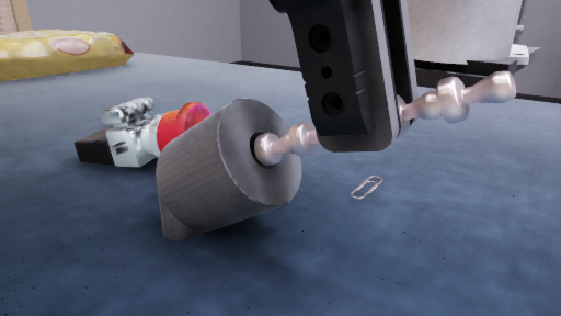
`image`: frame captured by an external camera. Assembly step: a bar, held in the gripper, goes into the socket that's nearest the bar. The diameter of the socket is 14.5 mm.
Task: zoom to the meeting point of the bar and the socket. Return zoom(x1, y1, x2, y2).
zoom(230, 90, 350, 210)
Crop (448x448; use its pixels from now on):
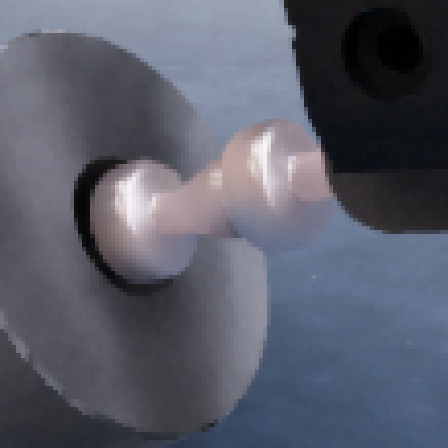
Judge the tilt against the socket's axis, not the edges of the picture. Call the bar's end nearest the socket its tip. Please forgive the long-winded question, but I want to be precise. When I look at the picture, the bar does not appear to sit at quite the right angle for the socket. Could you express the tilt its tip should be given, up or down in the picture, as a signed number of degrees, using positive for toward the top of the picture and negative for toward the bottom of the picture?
-9°
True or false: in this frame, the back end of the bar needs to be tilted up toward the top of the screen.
True
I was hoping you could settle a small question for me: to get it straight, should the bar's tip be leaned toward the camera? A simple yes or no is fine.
Yes
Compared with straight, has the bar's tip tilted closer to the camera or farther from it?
Farther from the camera.
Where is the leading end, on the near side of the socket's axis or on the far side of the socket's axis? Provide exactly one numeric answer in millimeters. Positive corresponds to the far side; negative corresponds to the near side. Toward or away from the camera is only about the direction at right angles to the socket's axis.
-2.7
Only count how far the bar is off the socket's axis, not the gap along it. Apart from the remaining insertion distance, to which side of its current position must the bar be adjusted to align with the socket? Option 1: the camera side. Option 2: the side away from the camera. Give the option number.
2
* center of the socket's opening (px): x=128, y=226
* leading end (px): x=128, y=226
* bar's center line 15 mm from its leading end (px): x=251, y=193
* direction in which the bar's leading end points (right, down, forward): [-0.75, 0.18, 0.64]
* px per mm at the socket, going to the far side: 6.5
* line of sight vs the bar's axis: 48°
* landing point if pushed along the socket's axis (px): x=112, y=234
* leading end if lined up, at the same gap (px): x=144, y=218
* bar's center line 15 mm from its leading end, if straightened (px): x=245, y=168
